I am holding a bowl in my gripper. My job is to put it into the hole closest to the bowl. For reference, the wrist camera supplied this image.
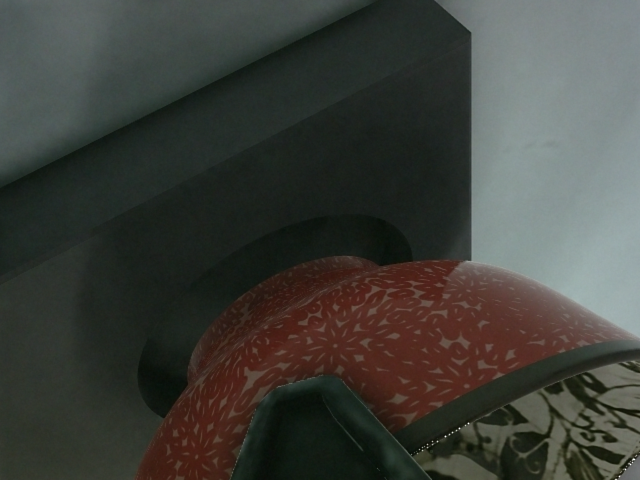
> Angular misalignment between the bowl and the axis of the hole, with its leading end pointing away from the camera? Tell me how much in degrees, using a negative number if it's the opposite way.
1
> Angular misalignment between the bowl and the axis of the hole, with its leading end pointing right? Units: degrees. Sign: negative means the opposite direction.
0
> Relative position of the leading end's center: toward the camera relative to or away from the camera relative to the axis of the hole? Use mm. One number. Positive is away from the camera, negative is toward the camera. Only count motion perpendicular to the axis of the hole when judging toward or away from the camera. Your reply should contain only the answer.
-4.3
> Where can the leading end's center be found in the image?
[292, 337]
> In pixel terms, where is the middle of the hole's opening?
[284, 329]
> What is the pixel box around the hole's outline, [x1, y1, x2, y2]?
[138, 214, 412, 425]
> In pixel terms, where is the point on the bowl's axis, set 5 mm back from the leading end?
[302, 353]
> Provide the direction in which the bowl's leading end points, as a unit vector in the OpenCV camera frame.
[-0.47, -0.66, 0.58]
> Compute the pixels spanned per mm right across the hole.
4.1
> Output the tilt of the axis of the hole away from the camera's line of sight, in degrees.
59°
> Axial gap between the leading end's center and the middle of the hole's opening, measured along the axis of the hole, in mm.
5.5 mm
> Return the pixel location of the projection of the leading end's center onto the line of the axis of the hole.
[294, 346]
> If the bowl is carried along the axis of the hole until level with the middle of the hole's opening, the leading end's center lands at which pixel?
[282, 319]
